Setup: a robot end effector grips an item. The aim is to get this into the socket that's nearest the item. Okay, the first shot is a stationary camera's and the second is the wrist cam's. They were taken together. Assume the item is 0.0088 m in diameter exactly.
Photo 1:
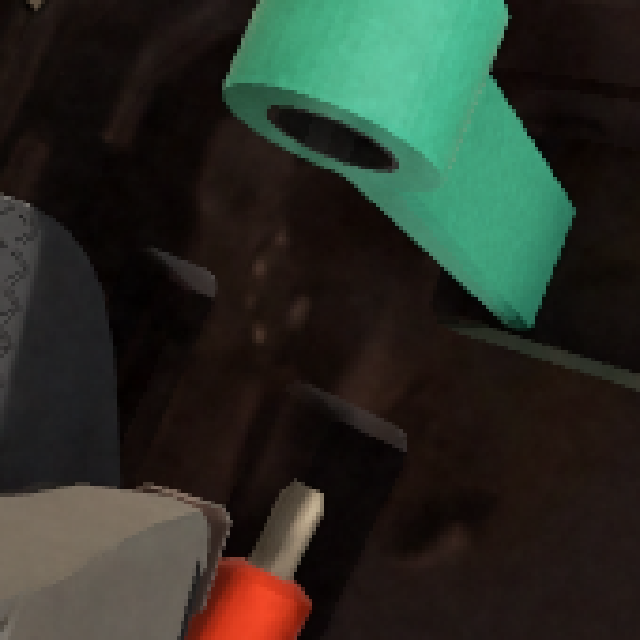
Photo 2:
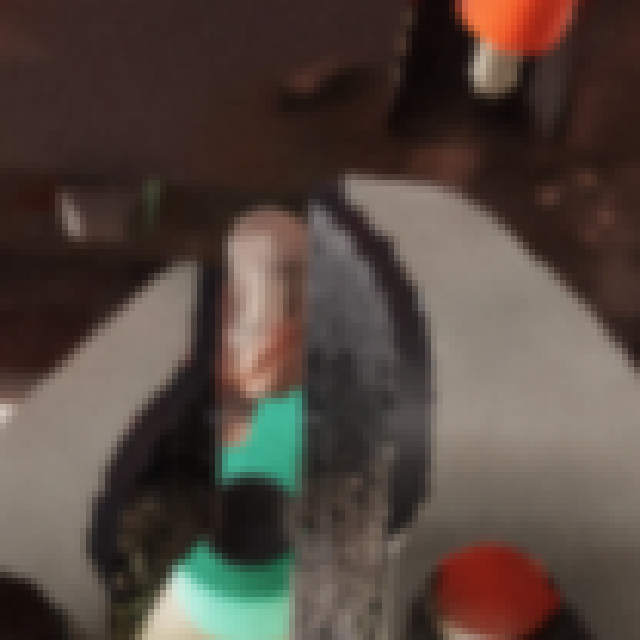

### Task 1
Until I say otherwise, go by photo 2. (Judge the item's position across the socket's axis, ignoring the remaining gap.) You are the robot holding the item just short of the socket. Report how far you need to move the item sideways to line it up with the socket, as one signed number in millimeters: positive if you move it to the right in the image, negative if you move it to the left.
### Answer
-2 mm
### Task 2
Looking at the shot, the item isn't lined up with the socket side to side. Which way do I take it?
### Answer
Left
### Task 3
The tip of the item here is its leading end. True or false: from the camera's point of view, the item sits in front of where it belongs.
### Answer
False
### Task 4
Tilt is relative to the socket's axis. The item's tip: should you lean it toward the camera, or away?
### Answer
away
